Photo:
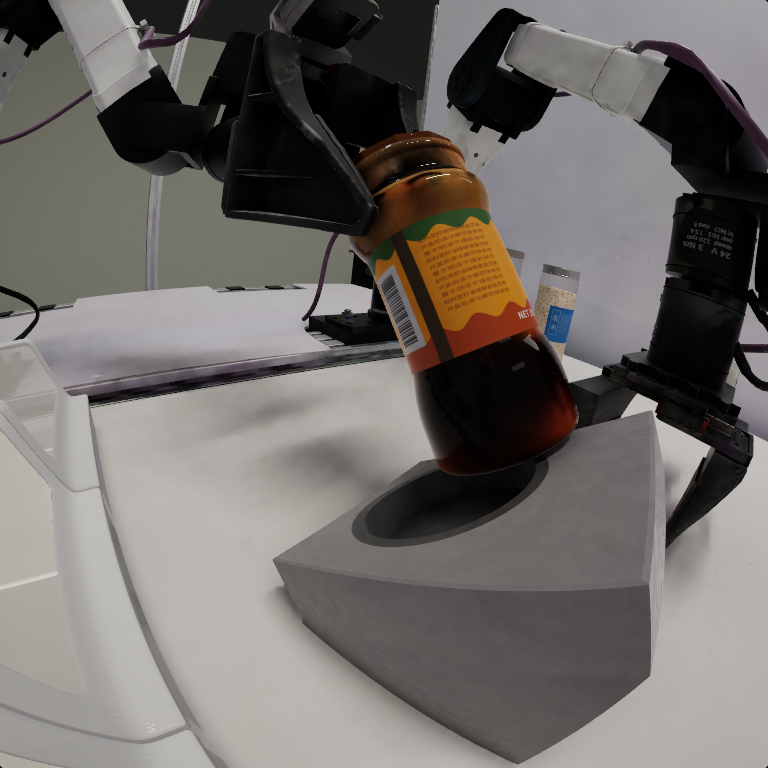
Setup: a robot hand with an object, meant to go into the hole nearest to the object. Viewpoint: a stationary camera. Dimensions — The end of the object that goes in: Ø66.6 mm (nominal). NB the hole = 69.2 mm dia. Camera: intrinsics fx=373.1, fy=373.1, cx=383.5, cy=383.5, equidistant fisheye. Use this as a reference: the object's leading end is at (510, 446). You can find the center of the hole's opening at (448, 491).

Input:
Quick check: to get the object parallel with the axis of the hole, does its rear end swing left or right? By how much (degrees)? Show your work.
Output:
Leading end at (510, 446)
50 mm back along its center line: (471, 339)
If it were straight, that would be at (472, 339)
The difference has a component of 1.3 px left
At about 2.29 px/mm, that's 1.3 / 2.29 = 0.6 mm
Its rear end leans asin(0.6 / 50) = 1° that way, so its leading end points right
=> 1° right
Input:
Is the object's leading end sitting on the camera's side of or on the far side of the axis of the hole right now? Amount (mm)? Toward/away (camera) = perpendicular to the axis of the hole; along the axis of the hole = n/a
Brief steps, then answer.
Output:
Leading end at (510, 446), hole at (448, 491)
Gap along the axis ≈ 1.8 mm
Pushed straight in, it lands at (511, 450)
Its miss has a component of 17.8 px away from the camera
Scale that way ≈ 0.72 px/mm
Offset = 17.8 / 0.72 = 24.7 mm
=> 24.7 mm to the far side
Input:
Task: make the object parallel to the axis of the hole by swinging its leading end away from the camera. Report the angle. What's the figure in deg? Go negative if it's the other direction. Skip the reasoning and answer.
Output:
1
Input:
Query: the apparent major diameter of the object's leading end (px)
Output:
140
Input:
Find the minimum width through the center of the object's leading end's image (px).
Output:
37
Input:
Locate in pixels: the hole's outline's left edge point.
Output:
(365, 516)
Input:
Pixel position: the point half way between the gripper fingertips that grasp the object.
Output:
(431, 208)
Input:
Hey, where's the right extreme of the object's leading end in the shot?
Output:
(573, 421)
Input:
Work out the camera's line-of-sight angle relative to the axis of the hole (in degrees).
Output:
71
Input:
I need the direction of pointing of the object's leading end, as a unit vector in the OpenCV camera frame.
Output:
[0.36, 0.93, -0.02]
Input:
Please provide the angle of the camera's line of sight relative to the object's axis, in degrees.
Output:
75
